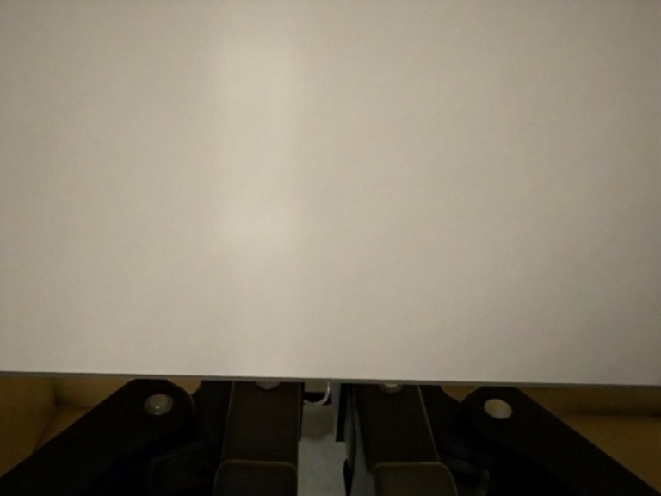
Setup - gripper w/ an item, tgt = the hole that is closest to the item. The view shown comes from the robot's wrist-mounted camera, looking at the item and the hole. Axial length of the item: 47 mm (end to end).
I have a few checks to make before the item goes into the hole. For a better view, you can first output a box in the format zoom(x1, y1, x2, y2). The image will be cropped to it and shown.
zoom(250, 350, 360, 460)
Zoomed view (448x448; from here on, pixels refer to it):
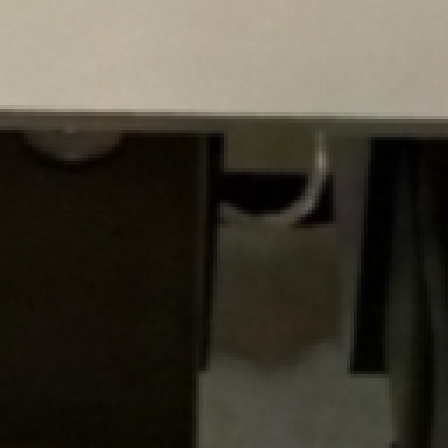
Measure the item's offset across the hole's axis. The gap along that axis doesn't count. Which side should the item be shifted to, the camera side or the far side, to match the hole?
The far side, 4 mm.
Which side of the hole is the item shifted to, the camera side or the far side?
The camera side, 4 mm.
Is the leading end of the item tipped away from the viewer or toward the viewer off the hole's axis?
Toward
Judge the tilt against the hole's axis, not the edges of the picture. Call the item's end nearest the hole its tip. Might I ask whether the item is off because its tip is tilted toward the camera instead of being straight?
Yes
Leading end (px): (245, 230)
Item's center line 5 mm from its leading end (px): (250, 155)
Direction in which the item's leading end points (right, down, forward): [-0.07, 0.97, 0.24]
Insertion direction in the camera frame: [-0.07, 0.93, 0.37]
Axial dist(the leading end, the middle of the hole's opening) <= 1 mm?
Yes
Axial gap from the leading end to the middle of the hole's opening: 1 mm
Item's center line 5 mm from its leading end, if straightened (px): (250, 160)
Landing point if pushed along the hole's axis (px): (245, 237)
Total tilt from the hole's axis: 8 deg
